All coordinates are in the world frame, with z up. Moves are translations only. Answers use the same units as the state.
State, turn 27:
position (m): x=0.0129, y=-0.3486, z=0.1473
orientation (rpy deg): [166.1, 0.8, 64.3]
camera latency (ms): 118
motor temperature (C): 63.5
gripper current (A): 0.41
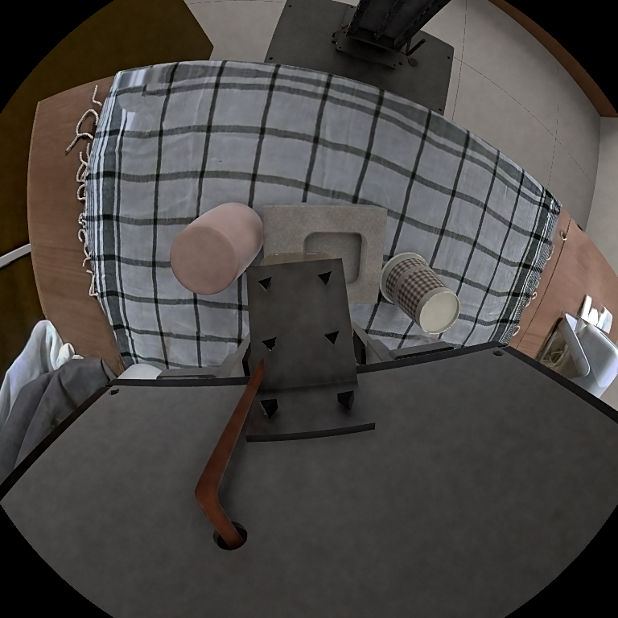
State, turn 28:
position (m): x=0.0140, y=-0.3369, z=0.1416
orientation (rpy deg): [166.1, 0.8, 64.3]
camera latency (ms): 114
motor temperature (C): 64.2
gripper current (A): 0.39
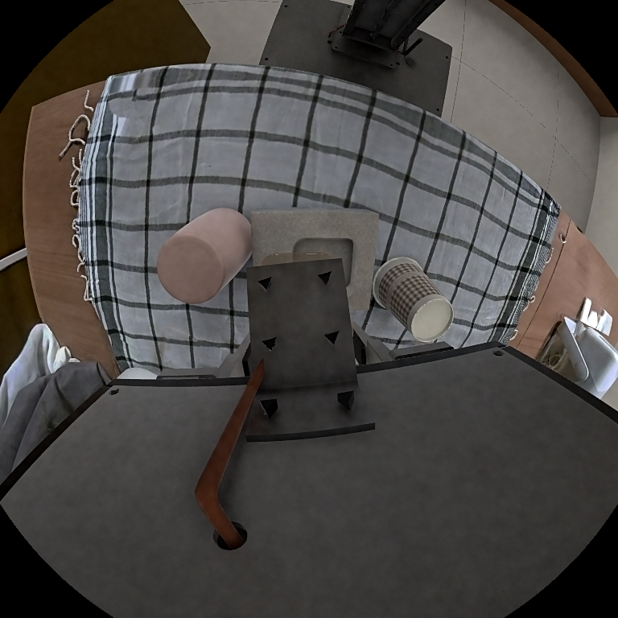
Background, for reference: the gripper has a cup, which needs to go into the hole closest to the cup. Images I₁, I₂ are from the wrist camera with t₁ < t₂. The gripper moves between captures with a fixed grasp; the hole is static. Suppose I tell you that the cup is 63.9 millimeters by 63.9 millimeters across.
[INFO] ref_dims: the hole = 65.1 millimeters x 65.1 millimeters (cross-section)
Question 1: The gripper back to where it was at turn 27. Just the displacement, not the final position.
x=-0.0011, y=-0.0117, z=0.0057
